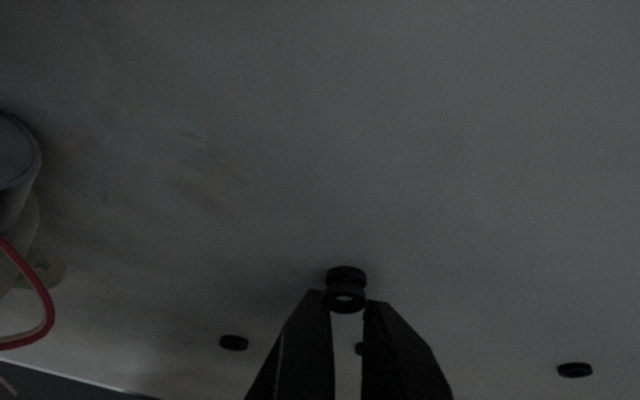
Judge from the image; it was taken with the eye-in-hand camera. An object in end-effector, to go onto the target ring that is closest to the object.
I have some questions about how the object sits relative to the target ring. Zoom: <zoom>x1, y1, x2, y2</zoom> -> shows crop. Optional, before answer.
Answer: <zoom>310, 240, 410, 340</zoom>
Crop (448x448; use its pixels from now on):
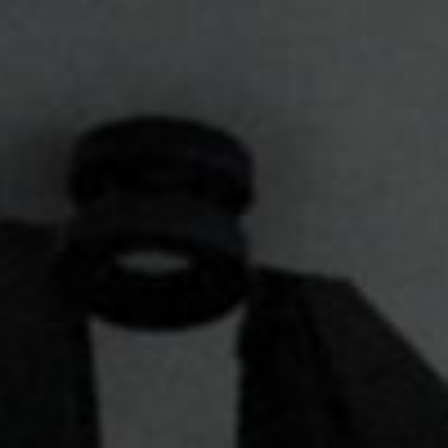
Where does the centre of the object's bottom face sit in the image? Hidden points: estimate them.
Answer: x=154, y=244
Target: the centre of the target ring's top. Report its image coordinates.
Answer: x=159, y=196
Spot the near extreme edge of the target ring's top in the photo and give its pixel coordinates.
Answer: x=161, y=151
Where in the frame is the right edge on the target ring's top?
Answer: x=255, y=202
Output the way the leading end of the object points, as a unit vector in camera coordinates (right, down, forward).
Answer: [0.06, -0.71, 0.71]
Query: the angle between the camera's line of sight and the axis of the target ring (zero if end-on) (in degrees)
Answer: 63.1 degrees
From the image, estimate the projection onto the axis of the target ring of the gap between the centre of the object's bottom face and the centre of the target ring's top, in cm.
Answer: 0.33 cm
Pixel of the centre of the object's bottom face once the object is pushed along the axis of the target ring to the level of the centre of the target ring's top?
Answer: x=156, y=182
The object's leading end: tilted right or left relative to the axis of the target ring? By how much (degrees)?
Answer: left, 0.8 degrees
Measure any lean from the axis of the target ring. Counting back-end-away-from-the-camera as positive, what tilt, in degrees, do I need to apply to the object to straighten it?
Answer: 6.8 degrees
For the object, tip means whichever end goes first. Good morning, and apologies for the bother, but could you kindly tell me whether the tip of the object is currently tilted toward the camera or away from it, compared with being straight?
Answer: Away
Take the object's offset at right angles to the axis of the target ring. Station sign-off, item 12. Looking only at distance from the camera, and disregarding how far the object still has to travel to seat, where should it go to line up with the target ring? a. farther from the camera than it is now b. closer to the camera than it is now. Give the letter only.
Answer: a
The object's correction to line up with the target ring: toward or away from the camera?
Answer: Away
